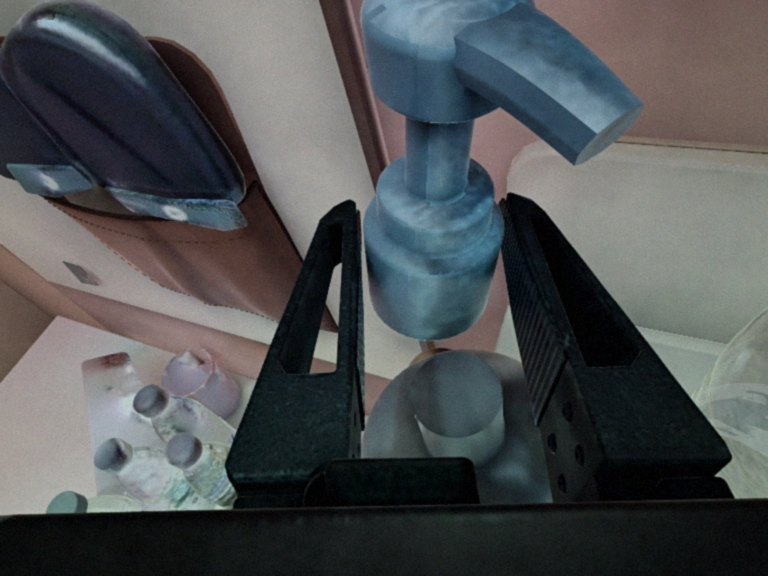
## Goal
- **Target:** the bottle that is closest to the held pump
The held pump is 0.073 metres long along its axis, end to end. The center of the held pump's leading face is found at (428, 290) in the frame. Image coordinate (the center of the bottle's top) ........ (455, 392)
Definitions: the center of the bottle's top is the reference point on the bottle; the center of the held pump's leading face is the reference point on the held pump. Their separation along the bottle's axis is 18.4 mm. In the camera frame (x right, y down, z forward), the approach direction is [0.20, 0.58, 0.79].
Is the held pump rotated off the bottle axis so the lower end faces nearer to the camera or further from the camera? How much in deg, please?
2.4° further

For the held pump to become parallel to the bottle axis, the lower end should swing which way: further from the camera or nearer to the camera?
Nearer

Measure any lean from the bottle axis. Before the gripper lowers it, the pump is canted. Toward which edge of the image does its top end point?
Right

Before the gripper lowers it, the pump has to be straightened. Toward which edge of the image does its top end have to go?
Left

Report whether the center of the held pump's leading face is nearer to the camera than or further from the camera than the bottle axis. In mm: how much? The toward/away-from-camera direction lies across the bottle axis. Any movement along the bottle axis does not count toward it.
20.0 mm further

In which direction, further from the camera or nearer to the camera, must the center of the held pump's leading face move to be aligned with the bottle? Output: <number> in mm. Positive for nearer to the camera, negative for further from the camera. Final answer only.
20.0
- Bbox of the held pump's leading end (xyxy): [369, 245, 487, 342]
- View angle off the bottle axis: 24.1°
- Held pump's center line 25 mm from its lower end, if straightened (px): (412, 222)
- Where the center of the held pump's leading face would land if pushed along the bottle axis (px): (437, 328)
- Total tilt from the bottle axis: 9.9°
